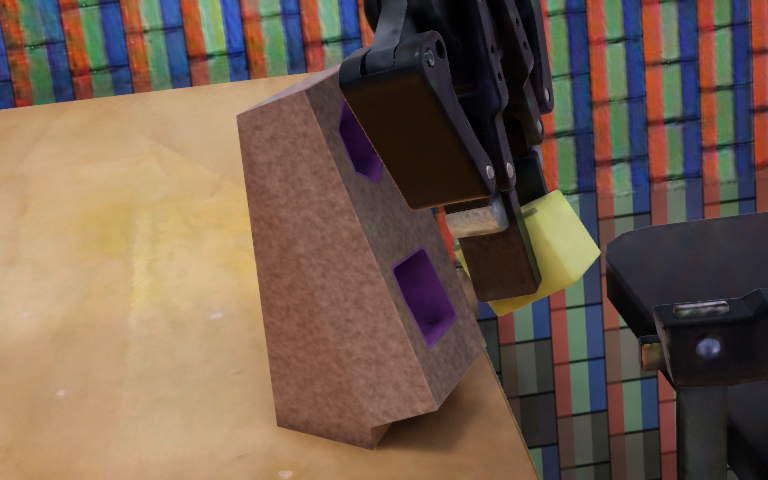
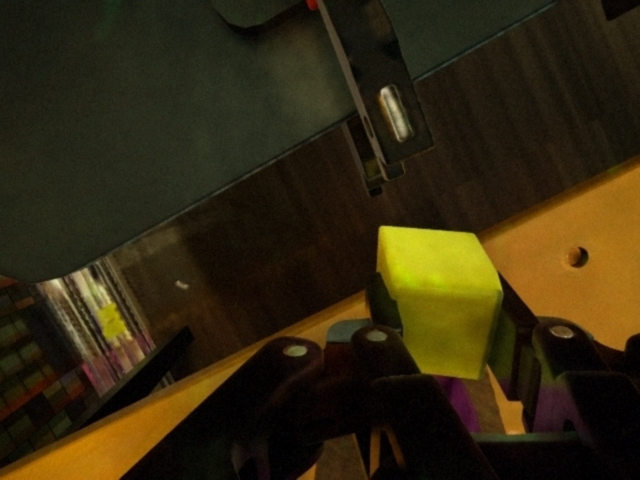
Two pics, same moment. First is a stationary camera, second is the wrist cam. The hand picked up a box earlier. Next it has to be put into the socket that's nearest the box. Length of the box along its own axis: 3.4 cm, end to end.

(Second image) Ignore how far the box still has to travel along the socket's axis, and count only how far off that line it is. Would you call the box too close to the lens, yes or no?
Yes
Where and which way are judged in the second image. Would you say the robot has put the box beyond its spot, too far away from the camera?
No
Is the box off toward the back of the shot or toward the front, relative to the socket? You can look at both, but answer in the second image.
Toward the front
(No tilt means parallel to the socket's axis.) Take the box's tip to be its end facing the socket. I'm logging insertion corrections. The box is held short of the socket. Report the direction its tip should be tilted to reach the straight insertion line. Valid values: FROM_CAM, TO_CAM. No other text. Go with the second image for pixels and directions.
TO_CAM
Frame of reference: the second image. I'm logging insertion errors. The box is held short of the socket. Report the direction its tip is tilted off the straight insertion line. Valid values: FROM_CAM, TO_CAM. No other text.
FROM_CAM
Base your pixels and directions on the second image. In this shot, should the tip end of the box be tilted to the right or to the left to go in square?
It should be tilted to the right.
